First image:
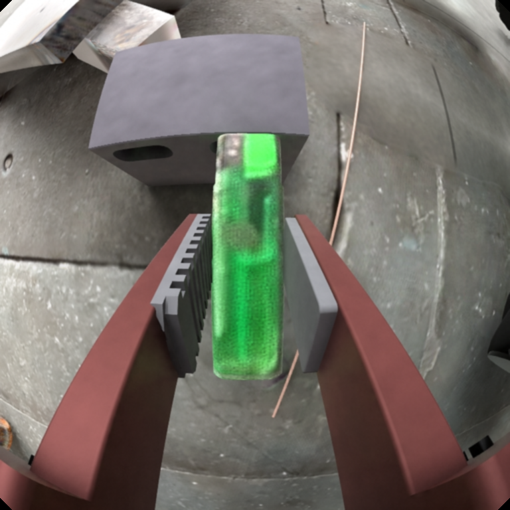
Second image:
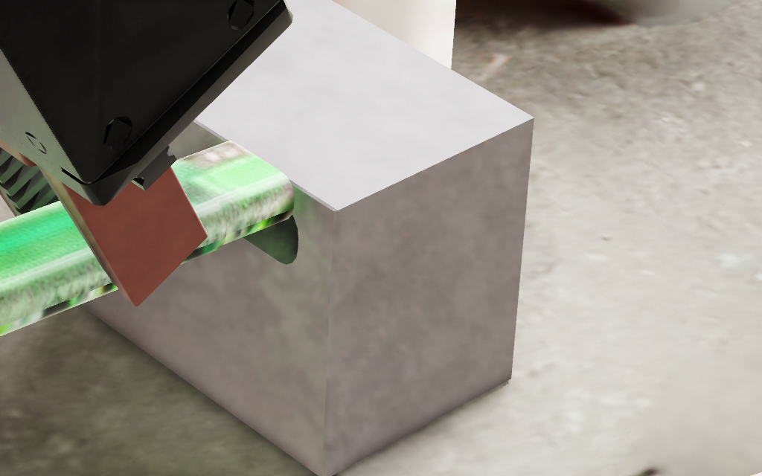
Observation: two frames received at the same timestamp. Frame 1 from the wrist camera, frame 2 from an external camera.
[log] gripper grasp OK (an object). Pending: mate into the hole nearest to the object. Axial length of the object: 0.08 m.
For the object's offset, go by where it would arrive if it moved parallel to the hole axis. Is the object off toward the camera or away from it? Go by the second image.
toward

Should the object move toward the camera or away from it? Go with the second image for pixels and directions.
away

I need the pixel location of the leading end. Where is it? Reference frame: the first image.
(248, 140)

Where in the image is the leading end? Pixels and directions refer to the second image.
(256, 180)

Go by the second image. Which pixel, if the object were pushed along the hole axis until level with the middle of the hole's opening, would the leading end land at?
(262, 177)

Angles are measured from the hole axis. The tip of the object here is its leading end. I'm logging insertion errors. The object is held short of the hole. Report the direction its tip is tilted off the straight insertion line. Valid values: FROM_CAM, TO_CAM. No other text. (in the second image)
FROM_CAM

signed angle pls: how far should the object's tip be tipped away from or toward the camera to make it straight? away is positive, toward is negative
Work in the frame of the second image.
-2°

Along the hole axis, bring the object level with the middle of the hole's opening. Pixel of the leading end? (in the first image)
(248, 137)

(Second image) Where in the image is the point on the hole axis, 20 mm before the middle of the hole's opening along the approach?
(176, 250)

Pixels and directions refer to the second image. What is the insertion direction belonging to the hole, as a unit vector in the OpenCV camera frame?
[0.73, -0.35, 0.58]

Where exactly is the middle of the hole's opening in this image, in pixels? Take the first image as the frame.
(243, 147)

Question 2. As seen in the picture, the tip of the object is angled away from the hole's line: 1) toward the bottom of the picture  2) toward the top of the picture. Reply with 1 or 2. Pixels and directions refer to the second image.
1

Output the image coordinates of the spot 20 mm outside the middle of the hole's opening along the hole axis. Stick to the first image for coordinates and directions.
(242, 196)

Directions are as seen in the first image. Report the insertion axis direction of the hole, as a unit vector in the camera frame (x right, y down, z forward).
[0.00, -1.00, -0.03]

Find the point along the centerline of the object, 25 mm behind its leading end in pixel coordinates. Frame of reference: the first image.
(248, 208)

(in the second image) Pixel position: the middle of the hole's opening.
(254, 214)

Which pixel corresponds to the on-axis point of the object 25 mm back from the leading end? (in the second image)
(157, 218)
